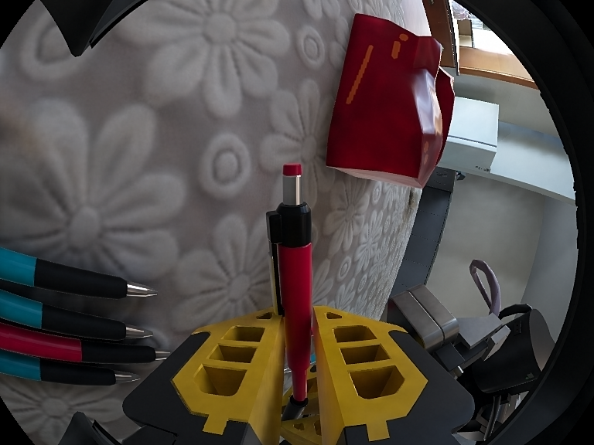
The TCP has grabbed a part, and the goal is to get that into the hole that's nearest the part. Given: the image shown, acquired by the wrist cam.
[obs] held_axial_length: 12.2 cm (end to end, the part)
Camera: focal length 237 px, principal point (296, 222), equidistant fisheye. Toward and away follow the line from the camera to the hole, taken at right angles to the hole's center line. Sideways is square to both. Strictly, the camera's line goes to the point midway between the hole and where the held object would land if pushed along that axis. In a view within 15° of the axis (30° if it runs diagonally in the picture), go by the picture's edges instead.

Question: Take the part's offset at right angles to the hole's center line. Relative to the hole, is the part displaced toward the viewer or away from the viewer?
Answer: Away from the viewer

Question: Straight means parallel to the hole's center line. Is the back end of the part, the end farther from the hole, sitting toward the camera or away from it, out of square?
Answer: Toward the camera

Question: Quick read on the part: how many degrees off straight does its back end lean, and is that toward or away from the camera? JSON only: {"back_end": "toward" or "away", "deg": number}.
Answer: {"back_end": "toward", "deg": 5}

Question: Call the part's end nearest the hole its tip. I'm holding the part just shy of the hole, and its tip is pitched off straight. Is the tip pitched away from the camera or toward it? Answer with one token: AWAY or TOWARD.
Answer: AWAY

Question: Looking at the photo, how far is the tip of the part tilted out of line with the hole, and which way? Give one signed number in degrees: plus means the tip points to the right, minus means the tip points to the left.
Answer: 12°
